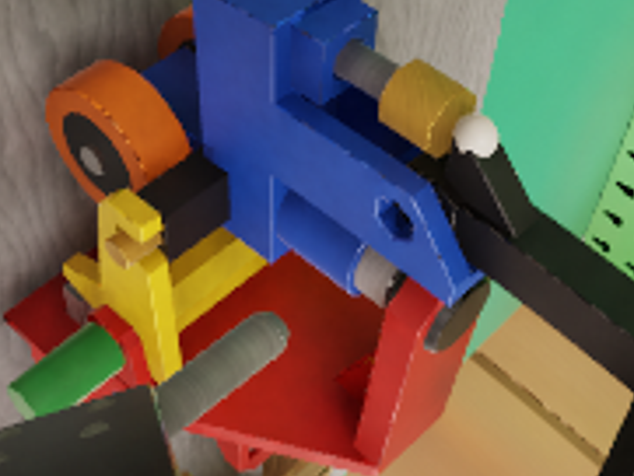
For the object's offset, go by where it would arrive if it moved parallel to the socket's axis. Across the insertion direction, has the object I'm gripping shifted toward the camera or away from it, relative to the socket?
It has shifted toward the camera.

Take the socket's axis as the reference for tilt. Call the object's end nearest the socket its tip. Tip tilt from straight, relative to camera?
5° away from the camera.
